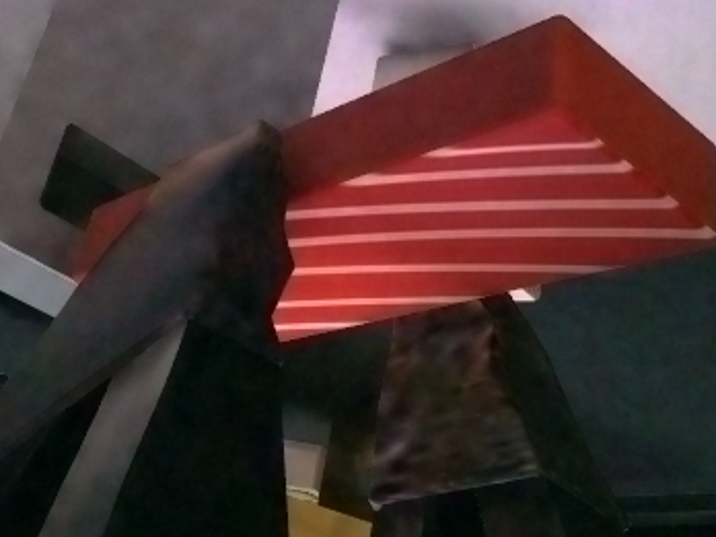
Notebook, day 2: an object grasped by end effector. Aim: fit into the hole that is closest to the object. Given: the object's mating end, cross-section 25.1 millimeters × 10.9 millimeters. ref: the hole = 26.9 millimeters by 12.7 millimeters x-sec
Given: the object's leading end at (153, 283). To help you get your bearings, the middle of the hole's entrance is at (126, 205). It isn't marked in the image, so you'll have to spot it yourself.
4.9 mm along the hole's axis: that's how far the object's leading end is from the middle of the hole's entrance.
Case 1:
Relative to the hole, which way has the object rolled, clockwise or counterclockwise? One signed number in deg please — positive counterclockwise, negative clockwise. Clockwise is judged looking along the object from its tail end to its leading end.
-2

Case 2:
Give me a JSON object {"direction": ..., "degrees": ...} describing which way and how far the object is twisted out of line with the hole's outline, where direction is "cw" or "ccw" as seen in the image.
{"direction": "cw", "degrees": 2}

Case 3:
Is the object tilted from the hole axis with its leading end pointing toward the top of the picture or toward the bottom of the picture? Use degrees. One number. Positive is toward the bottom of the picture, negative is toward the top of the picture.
8

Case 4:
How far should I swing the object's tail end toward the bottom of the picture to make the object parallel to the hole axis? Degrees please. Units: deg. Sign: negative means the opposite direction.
8

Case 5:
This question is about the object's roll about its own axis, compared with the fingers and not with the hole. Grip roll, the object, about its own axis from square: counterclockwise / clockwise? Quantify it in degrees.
Clockwise, 1 degree

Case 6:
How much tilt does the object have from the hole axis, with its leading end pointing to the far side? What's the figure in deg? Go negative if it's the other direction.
2

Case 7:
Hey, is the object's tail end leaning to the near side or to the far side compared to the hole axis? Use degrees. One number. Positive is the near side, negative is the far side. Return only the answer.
2

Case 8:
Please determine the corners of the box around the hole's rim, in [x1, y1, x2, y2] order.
[37, 120, 205, 286]

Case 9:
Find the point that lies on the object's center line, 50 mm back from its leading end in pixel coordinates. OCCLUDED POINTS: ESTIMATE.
(434, 196)

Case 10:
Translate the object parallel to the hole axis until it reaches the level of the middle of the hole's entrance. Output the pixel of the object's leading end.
(131, 285)

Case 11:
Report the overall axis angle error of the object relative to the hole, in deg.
8 degrees
